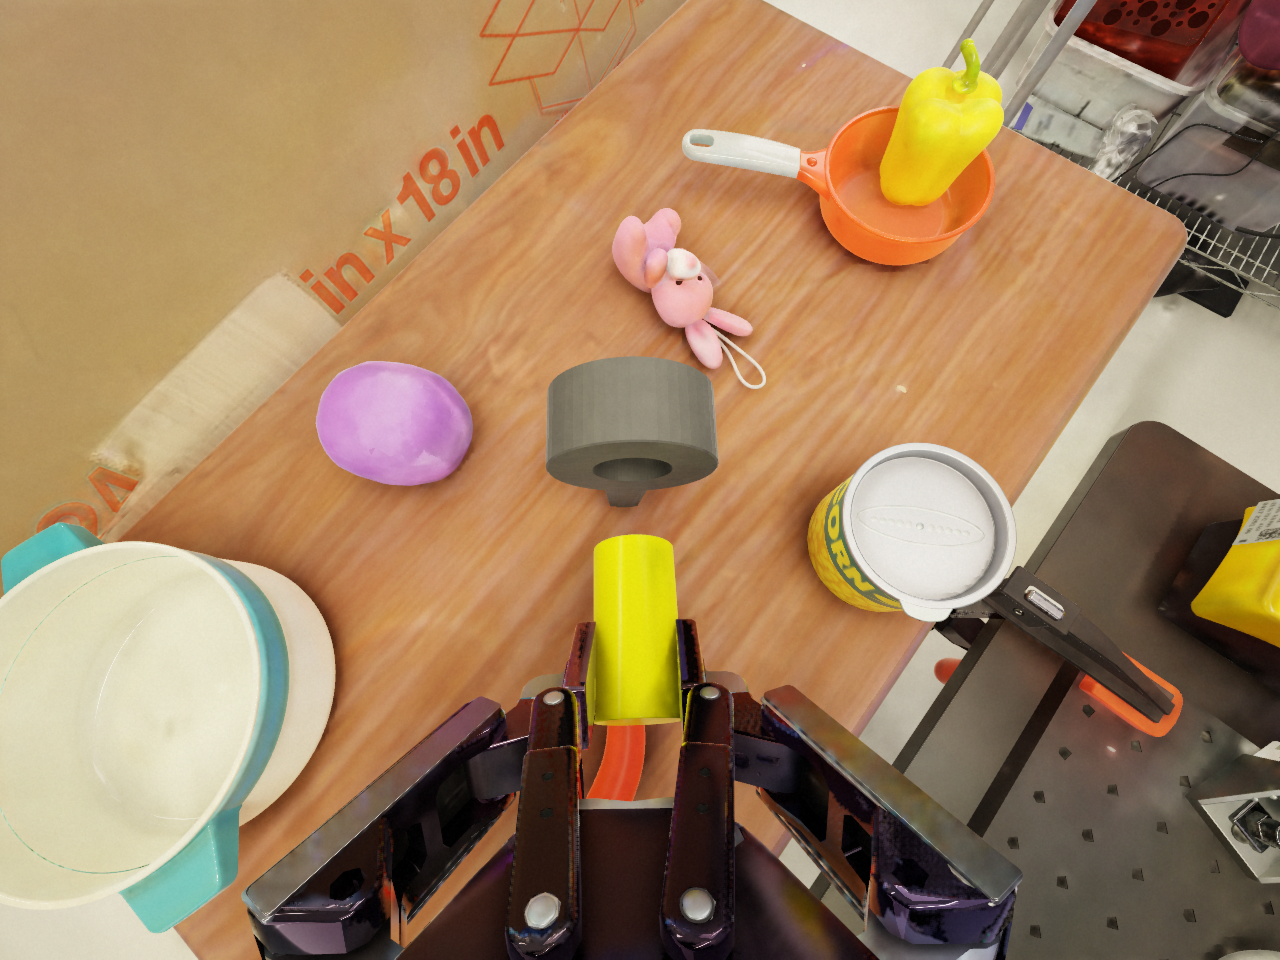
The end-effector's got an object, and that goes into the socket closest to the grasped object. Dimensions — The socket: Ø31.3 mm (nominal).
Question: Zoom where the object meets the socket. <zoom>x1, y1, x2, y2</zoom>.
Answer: <zoom>440, 370, 860, 790</zoom>
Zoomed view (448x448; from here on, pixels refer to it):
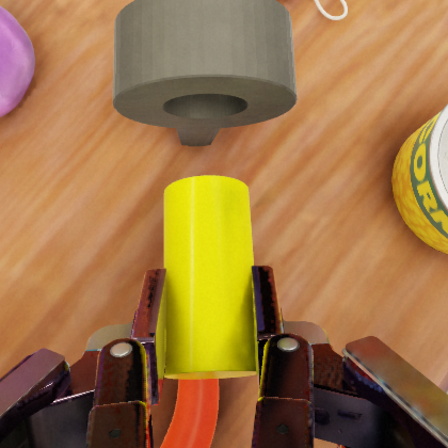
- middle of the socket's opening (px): [205, 106]
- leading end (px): [206, 191]
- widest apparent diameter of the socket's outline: 86 px
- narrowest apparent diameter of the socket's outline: 25 px
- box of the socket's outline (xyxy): [162, 93, 247, 118]
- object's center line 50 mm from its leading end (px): [211, 342]
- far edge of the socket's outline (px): [205, 118]
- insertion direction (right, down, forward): [-0.03, -0.96, 0.27]
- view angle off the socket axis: 73°
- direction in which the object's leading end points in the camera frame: [-0.04, -0.88, 0.48]
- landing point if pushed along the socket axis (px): [204, 108]
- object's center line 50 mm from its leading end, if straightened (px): [210, 342]
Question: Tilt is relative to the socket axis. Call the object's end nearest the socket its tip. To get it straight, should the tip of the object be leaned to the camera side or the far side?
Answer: Lean it 13° to the camera side.
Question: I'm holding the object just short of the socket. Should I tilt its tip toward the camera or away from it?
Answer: Toward the camera.
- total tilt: 13°
